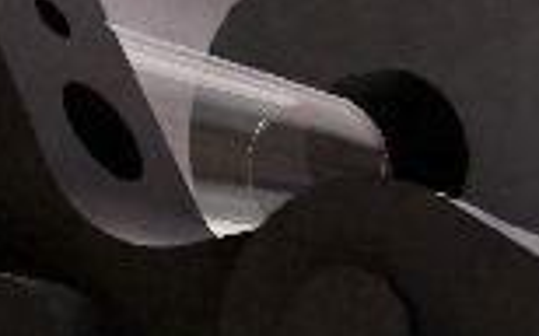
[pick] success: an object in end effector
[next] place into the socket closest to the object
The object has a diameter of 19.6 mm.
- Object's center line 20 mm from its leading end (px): [239, 156]

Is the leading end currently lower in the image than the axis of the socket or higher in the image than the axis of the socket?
Lower

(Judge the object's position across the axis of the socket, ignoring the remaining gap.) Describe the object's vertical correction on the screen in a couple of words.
Move it up
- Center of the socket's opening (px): [383, 152]

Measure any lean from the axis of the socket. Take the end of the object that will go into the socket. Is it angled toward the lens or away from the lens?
Away from the lens
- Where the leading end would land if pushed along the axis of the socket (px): [344, 169]
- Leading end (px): [315, 172]
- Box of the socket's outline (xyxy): [305, 66, 467, 240]

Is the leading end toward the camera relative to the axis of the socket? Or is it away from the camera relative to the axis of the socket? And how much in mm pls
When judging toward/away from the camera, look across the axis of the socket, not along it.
5.6 mm away

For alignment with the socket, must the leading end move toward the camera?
Yes
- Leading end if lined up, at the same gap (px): [355, 155]
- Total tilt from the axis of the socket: 8.1°
